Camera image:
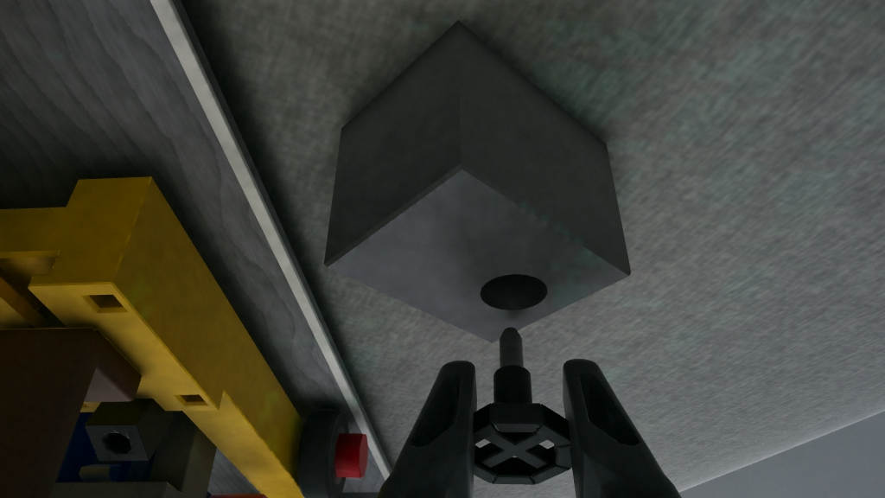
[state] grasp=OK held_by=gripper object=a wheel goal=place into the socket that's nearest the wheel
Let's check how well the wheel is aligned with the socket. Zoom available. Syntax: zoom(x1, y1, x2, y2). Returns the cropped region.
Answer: zoom(400, 220, 650, 470)
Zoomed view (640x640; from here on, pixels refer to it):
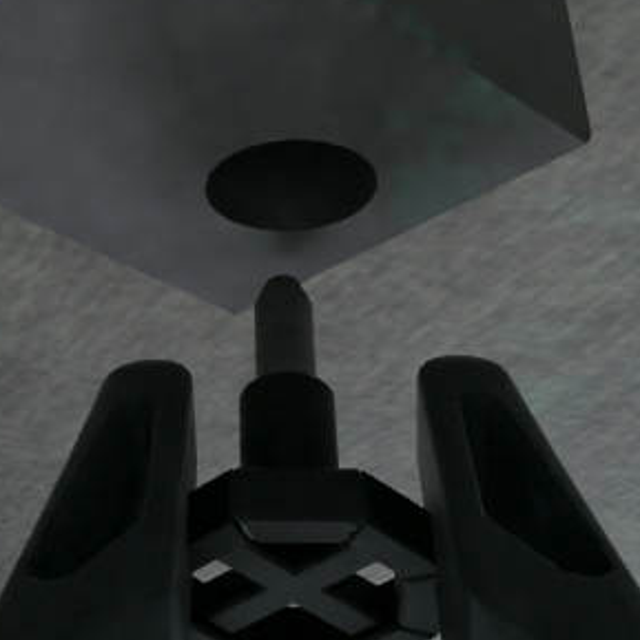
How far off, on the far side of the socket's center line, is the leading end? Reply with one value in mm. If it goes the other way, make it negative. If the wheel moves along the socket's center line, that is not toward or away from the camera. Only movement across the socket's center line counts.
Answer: 9.8
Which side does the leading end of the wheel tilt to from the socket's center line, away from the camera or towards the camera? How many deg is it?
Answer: away, 11°
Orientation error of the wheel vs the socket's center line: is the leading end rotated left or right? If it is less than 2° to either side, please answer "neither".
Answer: neither
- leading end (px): [282, 283]
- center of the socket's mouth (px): [290, 187]
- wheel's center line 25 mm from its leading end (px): [293, 565]
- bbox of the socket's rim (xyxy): [204, 139, 377, 231]
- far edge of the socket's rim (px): [293, 231]
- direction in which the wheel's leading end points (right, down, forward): [0.04, -0.68, 0.73]
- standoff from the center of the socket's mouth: 2.7 mm
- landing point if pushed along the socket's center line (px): [280, 253]
